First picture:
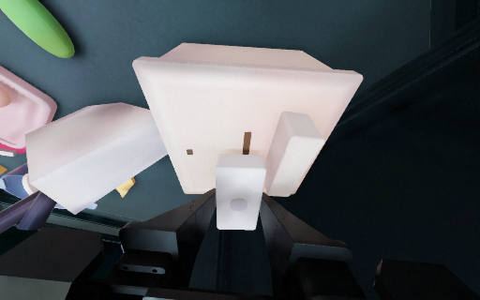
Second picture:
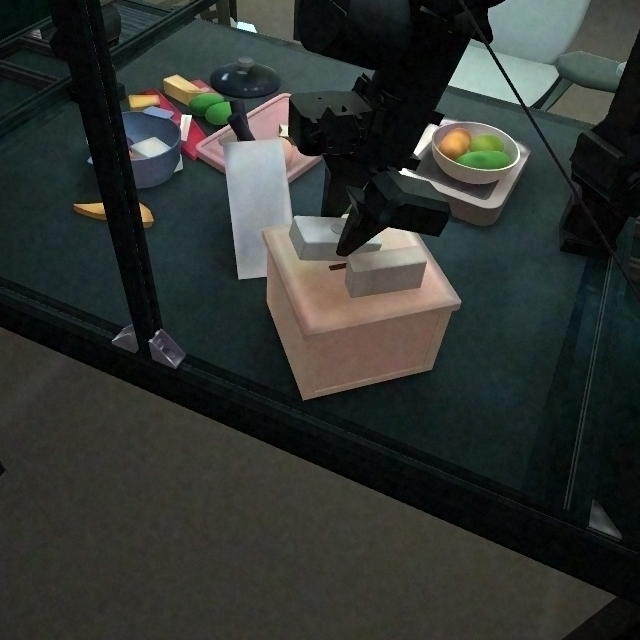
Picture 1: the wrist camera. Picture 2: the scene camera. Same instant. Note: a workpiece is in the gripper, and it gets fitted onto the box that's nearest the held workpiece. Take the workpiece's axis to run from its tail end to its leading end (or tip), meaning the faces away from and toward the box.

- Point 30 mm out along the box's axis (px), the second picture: (361, 239)
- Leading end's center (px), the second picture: (331, 248)
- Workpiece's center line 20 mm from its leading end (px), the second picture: (337, 231)
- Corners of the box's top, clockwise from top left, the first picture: (129, 59), (368, 73), (294, 194), (182, 194)
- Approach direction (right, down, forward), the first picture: [-0.03, -0.69, 0.72]
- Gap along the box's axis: 20 mm
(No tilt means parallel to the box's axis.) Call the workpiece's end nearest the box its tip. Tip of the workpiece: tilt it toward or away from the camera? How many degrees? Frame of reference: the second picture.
Away, 7°
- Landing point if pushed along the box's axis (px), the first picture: (237, 170)
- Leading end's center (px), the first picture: (238, 186)
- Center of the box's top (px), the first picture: (244, 153)
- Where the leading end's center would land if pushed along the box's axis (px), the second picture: (329, 264)
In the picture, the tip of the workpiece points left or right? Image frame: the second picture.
left
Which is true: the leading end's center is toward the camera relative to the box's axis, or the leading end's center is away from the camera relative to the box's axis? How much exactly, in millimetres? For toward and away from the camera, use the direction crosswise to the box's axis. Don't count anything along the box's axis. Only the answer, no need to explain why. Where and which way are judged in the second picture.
Toward, 7 mm
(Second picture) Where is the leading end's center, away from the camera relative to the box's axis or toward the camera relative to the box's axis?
Toward
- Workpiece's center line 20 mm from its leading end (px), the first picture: (238, 202)
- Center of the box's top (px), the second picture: (357, 262)
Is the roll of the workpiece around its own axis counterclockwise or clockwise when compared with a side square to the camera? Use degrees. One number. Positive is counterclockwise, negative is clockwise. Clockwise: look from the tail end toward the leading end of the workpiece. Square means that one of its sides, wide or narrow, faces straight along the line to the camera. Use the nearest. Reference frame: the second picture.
+32
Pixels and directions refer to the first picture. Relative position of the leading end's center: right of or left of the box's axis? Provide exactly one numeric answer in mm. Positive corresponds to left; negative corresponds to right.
+8
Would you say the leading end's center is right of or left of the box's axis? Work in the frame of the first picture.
Left
